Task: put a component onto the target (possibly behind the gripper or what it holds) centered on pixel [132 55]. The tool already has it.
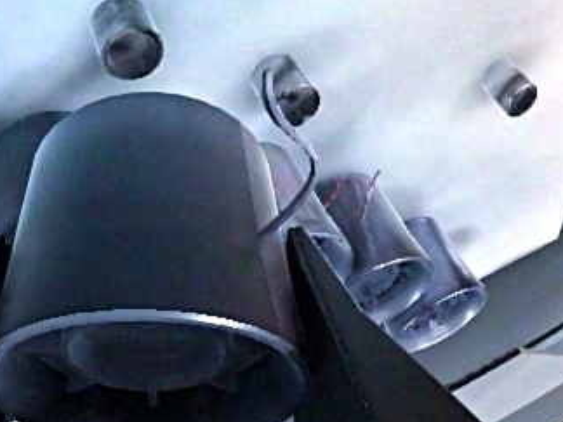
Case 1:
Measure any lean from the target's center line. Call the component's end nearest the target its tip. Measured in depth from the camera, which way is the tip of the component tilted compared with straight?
Away from the camera

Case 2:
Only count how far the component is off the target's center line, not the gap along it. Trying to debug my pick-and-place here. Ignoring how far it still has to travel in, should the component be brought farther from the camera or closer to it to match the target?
Closer

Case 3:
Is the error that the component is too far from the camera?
Yes

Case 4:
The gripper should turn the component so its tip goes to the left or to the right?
So the tip goes to the left.

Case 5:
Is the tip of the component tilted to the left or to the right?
The tip is tilted to the right.

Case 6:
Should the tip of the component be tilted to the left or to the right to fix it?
The tip should be tilted to the left.

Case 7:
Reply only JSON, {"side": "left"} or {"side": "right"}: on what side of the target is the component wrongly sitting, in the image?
{"side": "left"}

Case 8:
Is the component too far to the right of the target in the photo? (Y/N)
N
